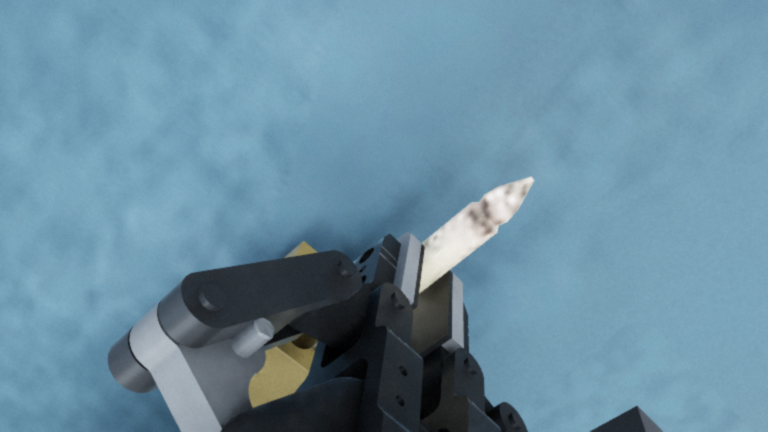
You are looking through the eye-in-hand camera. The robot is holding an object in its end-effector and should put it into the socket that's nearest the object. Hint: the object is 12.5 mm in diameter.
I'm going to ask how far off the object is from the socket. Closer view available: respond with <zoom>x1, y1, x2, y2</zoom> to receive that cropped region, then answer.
<zoom>270, 310, 380, 420</zoom>
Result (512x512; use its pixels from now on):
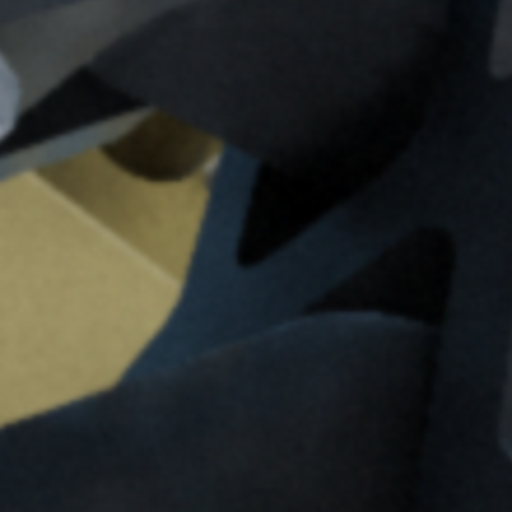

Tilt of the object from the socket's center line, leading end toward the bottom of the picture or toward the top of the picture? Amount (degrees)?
2° down

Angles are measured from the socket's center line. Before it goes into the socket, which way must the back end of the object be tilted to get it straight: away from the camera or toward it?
The back end must be tilted 11° toward the camera.

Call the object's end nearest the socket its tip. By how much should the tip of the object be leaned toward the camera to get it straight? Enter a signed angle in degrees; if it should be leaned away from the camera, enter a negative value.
-11°

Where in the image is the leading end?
(225, 188)

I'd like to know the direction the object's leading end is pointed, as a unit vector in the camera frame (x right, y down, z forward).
[-0.71, 0.61, 0.34]

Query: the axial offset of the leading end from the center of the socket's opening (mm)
1.8

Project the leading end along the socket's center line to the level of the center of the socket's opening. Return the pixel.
(211, 198)
